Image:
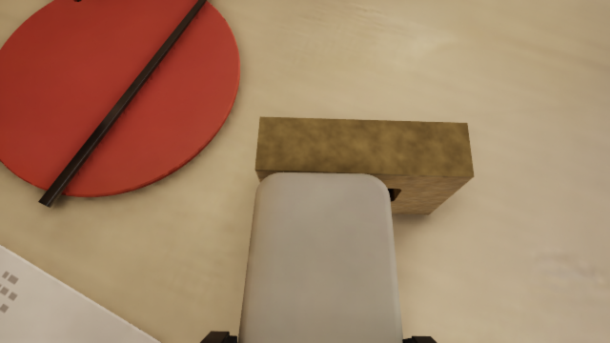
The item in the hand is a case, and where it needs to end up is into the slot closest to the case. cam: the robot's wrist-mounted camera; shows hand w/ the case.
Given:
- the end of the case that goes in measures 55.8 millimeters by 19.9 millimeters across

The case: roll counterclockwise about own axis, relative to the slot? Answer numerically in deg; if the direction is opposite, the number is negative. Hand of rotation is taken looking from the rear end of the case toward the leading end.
1
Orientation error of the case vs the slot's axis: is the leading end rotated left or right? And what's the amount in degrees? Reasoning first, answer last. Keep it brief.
Leading end at [322, 182]
50 mm back along its center line: [320, 297]
If it were straight, that would be at [319, 300]
The difference has a component of 2.0 px right
At about 2.58 px/mm, that's 2.0 / 2.58 = 0.8 mm
Its rear end leans asin(0.8 / 50) = 1° that way, so its leading end points left
Answer: Left, 1°
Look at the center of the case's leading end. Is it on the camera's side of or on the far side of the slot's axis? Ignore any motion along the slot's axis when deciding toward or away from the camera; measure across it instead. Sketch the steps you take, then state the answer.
Leading end at [322, 182], slot at [340, 193]
Gap along the axis ≈ 3.5 mm
Pushed straight in, it lands at [322, 175]
Its miss has a component of 18.1 px towards the camera
Scale that way ≈ 0.68 px/mm
Offset = 18.1 / 0.68 = 26.6 mm
Answer: Camera's side
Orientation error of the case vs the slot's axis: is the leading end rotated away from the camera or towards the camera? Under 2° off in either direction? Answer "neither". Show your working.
If it were straight, the case would be seen about 71° from end-on
It's seen about 60° from end-on
Its rear end leans 71 - 60 = 11° towards the camera, so its leading end points away from the camera
Answer: Away
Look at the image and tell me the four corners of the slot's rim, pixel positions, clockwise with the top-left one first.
[282, 184], [402, 188], [393, 202], [285, 198]
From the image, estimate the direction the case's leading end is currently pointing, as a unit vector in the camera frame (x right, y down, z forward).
[0.04, -0.85, 0.53]
